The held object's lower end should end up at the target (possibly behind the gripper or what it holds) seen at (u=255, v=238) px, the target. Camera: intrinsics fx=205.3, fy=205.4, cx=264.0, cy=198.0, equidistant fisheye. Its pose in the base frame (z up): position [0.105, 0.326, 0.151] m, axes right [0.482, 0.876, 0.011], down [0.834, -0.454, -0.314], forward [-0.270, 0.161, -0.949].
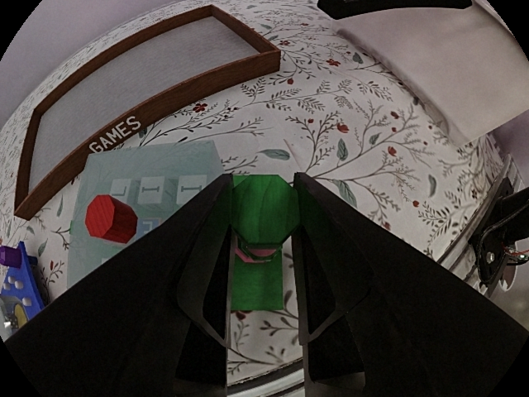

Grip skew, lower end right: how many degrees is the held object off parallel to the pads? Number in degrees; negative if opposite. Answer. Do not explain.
0
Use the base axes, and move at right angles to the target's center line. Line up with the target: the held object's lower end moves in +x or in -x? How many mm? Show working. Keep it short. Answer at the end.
Move right ≈ -4.5 mm, along [0.48, 0.88, 0.00]
Move down in the image ≈ -4.4 mm, along [0.88, -0.48, 0.00]
x: -4.5 × 0.48 + -4.4 × 0.88 = -6.0 mm
Answer: -x, 6.0 mm
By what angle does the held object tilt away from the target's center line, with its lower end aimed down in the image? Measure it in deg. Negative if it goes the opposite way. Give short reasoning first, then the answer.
Lower end at (262, 242)
50 mm back along its center line: (263, 219)
If it were straight, that would be at (262, 228)
The difference has a component of 8.6 px up in the image
At about 2.79 px/mm, that's 8.6 / 2.79 = 3.1 mm
Its top leans asin(3.1 / 50) = 4° that way, so its lower end points down in the image
Answer: 4
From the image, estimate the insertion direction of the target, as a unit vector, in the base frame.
[0.00, 0.00, -1.00]
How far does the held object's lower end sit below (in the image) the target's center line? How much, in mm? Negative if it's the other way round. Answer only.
4.4
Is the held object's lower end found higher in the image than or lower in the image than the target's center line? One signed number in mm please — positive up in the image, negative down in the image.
-4.4
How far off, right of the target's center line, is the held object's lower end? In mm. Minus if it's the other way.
4.5
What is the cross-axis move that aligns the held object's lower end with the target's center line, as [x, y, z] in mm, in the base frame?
[-6.0, -1.9, 0.0]
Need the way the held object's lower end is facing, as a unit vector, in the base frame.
[0.05, -0.04, -1.00]
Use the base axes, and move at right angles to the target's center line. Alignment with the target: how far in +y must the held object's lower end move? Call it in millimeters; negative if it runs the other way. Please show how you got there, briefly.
Move right ≈ -4.5 mm, along [0.48, 0.88, 0.00]
Move down in the image ≈ -4.4 mm, along [0.88, -0.48, 0.00]
y: -4.5 × 0.88 + -4.4 × -0.48 = -1.8 mm
Answer: -1.8
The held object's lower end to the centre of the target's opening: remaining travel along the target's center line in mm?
Unclear from nearly end-on: probably 5 to 20 mm. A side view would settle it.
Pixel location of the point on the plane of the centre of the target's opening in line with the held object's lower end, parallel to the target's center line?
(262, 244)
